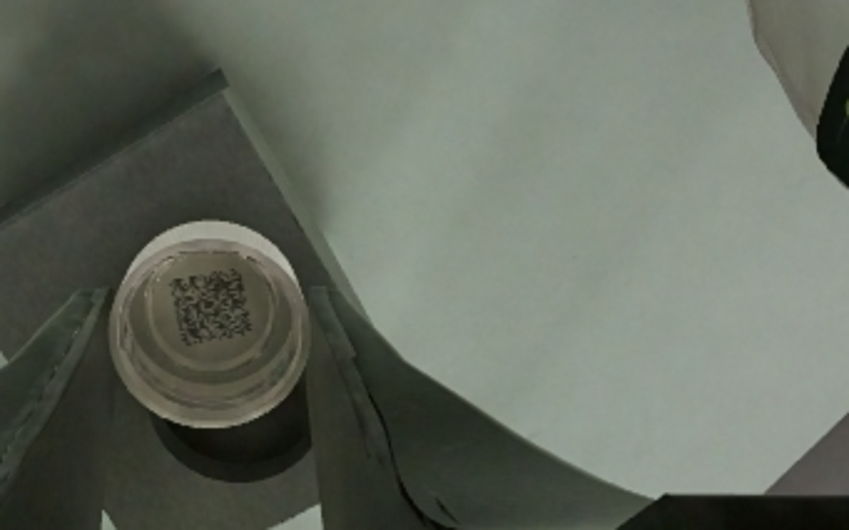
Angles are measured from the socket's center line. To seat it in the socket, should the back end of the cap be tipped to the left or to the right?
left
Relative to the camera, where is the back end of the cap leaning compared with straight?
Away from the camera
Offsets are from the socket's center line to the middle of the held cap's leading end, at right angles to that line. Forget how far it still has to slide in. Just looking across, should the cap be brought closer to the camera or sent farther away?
farther away
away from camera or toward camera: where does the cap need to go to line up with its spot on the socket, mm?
away from camera, 22.5 mm
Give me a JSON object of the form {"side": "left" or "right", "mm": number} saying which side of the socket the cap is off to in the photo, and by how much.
{"side": "left", "mm": 7.4}
